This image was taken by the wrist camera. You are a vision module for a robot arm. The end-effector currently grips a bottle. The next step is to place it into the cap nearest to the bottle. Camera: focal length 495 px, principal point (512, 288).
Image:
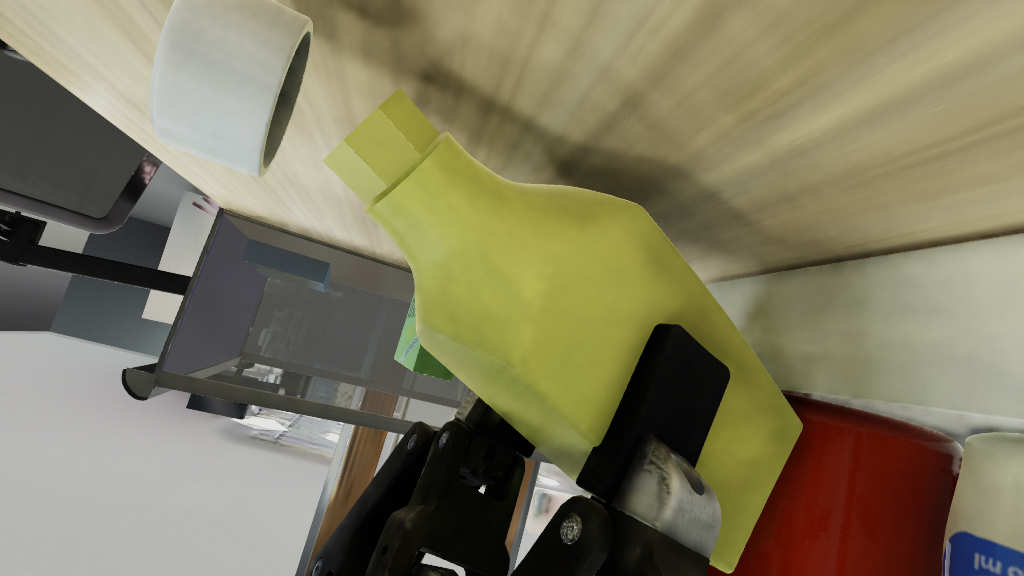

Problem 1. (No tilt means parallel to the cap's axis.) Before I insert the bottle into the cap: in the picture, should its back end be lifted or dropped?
Lifted

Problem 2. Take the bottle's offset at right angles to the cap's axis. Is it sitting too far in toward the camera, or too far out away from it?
Too far out away from it

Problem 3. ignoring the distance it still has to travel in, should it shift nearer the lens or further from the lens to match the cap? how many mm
nearer the lens, 13.1 mm

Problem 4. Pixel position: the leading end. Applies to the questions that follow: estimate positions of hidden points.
(360, 123)

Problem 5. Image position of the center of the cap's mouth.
(286, 101)

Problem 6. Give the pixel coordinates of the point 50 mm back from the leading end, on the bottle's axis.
(521, 292)

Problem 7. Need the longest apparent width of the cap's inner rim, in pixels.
145 px

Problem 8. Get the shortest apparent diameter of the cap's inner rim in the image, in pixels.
20 px

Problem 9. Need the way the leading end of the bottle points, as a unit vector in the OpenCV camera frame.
[-0.64, -0.67, -0.38]

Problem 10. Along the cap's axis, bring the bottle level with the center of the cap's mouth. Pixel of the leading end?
(298, 97)

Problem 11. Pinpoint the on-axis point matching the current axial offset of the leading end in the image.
(358, 131)
